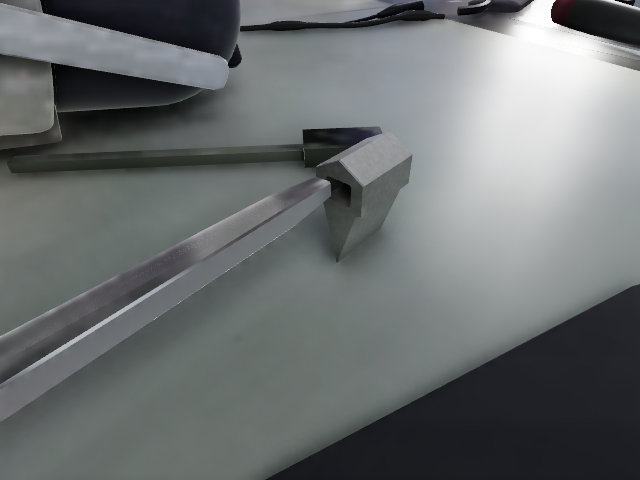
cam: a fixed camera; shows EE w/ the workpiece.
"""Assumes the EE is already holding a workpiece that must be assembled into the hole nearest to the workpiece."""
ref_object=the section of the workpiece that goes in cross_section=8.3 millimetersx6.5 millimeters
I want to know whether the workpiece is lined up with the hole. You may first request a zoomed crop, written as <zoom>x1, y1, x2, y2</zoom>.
<zoom>220, 90, 370, 240</zoom>
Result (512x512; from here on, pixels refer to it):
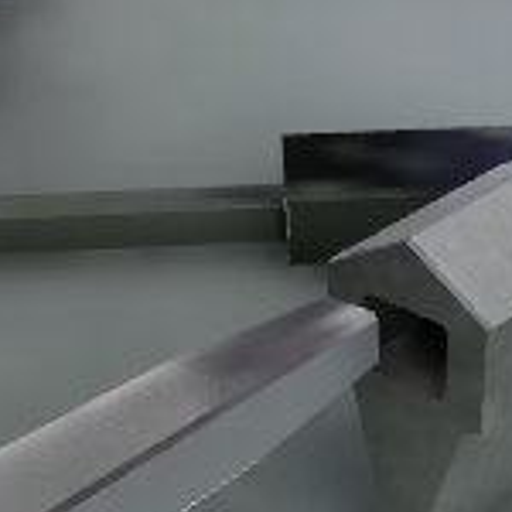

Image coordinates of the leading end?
(351, 329)

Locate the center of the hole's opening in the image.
(403, 347)

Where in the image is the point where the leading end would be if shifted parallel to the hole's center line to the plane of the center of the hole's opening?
(390, 306)

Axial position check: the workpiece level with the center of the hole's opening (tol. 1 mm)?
no

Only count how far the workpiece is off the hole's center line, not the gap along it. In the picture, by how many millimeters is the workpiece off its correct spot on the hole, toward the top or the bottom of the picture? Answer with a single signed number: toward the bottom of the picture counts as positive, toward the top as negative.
-3.4 mm

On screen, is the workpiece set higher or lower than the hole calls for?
higher

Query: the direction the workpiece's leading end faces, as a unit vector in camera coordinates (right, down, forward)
[0.67, -0.47, 0.58]

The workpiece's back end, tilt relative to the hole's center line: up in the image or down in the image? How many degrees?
0°

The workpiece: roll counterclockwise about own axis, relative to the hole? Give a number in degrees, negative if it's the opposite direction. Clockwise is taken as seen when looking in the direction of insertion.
4

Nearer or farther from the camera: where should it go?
farther

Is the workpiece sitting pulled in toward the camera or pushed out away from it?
Pulled in toward the camera, 1.2 mm.

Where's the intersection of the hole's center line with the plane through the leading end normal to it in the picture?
(365, 370)

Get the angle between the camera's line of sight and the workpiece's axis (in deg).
50°

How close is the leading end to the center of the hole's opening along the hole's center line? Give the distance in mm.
4.9 mm

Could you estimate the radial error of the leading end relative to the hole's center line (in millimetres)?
3.7 mm
